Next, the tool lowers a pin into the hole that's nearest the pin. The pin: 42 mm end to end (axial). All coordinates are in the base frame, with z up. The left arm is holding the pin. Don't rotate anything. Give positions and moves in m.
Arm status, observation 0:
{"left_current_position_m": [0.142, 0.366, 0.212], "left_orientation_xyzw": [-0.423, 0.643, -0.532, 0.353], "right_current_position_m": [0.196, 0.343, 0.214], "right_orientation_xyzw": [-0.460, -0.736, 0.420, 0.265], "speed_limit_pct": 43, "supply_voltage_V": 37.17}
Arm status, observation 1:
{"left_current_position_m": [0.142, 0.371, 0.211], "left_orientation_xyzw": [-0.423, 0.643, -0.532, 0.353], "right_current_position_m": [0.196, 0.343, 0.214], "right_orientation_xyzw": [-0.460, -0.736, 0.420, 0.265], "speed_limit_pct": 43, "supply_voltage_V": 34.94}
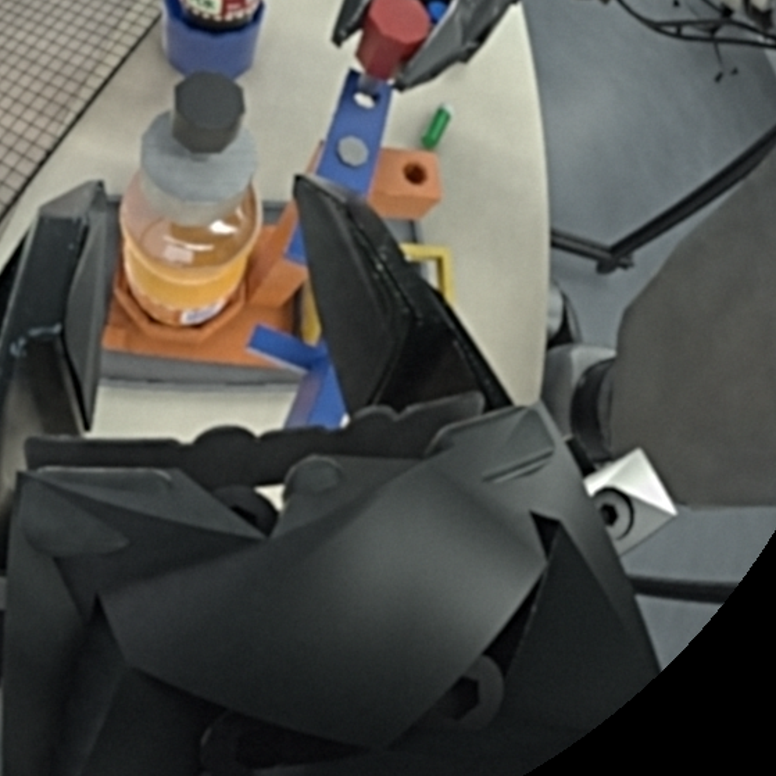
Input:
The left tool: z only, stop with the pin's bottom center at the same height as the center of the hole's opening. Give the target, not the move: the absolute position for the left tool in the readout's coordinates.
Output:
[0.142, 0.371, 0.208]
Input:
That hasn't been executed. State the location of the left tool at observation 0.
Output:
[0.142, 0.366, 0.212]
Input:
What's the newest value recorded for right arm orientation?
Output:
[-0.460, -0.736, 0.420, 0.265]
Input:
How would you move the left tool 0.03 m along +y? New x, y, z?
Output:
[0.142, 0.401, 0.211]
